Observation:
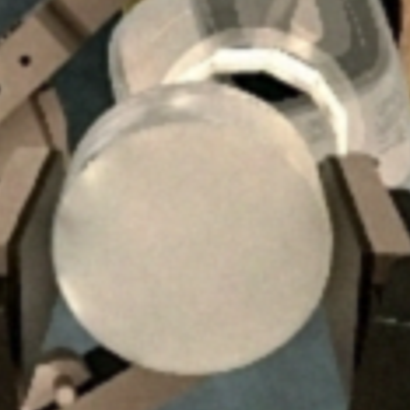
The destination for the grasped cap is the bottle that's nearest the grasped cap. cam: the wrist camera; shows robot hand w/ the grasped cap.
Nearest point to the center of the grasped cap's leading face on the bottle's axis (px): (237, 183)
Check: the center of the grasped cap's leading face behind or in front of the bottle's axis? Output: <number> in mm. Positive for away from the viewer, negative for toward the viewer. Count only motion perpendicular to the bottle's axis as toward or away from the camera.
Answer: +6
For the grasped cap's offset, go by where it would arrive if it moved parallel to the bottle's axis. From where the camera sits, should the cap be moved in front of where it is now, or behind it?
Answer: in front
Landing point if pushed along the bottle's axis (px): (202, 182)
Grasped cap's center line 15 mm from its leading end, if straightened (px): (178, 236)
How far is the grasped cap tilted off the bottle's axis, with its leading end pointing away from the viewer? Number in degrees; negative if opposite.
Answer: -2
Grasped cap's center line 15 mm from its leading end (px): (190, 244)
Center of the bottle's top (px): (244, 162)
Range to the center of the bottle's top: 17.3 cm
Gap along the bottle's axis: 12 mm
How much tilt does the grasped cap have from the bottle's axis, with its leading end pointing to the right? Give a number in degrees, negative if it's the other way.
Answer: -8
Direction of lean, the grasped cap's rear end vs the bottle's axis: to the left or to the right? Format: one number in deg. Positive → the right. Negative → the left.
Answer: +8
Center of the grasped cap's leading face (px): (192, 204)
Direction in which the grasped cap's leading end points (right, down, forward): [0.03, -0.28, 0.96]
